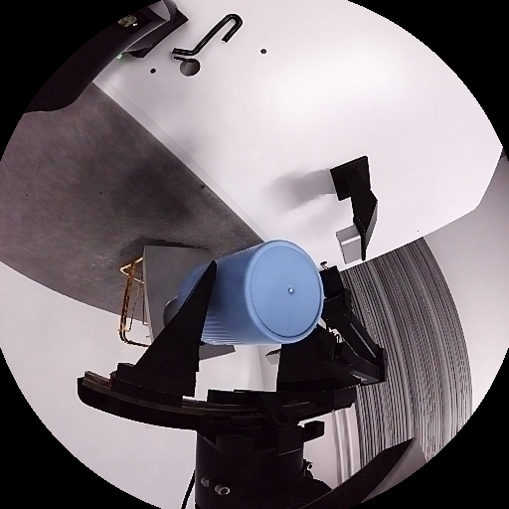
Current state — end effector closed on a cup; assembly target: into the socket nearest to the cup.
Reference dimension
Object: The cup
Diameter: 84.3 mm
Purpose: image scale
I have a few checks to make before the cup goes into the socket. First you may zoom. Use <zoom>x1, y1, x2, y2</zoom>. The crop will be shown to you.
<zoom>90, 140, 350, 400</zoom>
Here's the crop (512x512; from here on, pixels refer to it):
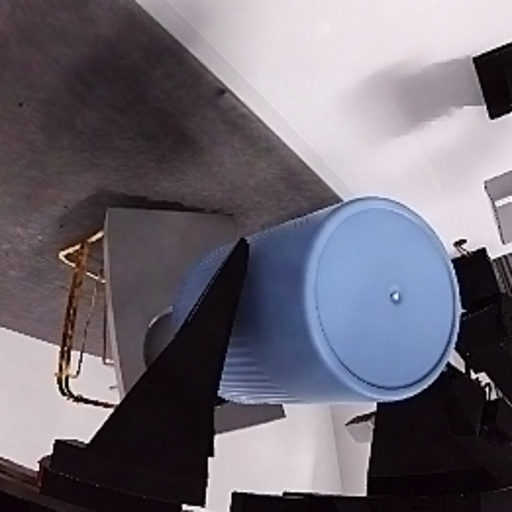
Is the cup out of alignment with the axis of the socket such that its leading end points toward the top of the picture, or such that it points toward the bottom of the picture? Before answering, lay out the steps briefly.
Leading end at (253, 321)
50 mm back along its center line: (297, 314)
If it were straight, that would be at (303, 283)
The difference has a component of 29.6 px toward the bottom of the picture
At about 2.22 px/mm, that's 29.6 / 2.22 = 13.3 mm
Its tail end leans asin(13.3 / 50) = 15° that way, so its leading end points toward the top of the picture
Answer: Up
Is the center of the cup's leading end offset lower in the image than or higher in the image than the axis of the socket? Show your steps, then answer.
Leading end at (253, 321), socket at (198, 354)
Gap along the axis ≈ 107.9 mm
Pushed straight in, it lands at (195, 364)
Its miss has a component of 10.6 px toward the bottom of the picture
Scale that way ≈ 1.24 px/mm
Offset = 10.6 / 1.24 = 8.5 mm
Answer: Lower
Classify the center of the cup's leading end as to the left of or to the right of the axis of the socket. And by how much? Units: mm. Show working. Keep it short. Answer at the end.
Leading end at (253, 321), socket at (198, 354)
Gap along the axis ≈ 107.9 mm
Pushed straight in, it lands at (195, 364)
Its miss has a component of 1.7 px to the left
Scale that way ≈ 1.27 px/mm
Offset = 1.7 / 1.27 = 1.3 mm
Answer: 1.3 mm left
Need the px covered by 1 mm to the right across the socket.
1.3
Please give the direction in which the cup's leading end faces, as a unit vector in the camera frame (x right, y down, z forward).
[-0.52, 0.29, 0.80]
